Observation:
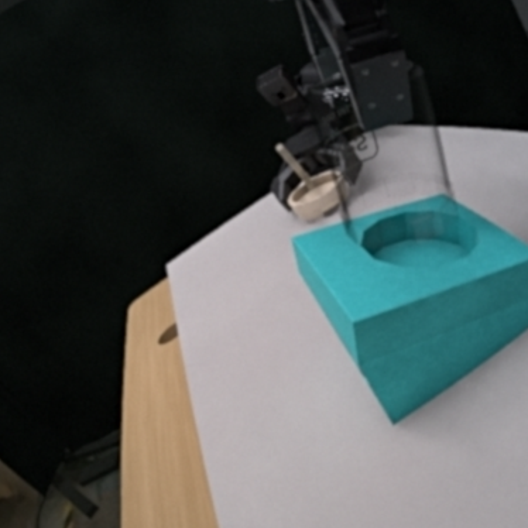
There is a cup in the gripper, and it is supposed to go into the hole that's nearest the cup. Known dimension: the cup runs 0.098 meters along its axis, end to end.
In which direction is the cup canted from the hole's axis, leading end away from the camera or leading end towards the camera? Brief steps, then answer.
If it were straight, the cup would be seen about 65° from end-on
It's seen about 63° from end-on
Its tail end leans 65 - 63 = 2° towards the camera, so its leading end points away from the camera
Answer: away

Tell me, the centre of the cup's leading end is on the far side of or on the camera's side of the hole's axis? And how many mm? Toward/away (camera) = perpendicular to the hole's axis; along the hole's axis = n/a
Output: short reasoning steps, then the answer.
Leading end at [401, 219], hole at [419, 235]
Gap along the axis ≈ 5.9 mm
Pushed straight in, it lands at [402, 227]
Its miss has a component of 9.7 px away from the camera
Scale that way ≈ 0.7 px/mm
Offset = 9.7 / 0.7 = 13.9 mm
Answer: 13.9 mm to the far side

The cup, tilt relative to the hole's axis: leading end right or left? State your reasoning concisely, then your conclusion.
Leading end at [401, 219]
50 mm back along its center line: [383, 148]
If it were straight, that would be at [393, 145]
The difference has a component of 10.4 px left
At about 1.63 px/mm, that's 10.4 / 1.63 = 6.4 mm
Its tail end leans asin(6.4 / 50) = 7° that way, so its leading end points right
Answer: right

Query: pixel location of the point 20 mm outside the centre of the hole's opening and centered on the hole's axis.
[417, 206]

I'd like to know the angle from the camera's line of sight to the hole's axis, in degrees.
63

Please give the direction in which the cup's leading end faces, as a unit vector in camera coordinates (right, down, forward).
[0.37, 0.75, 0.55]
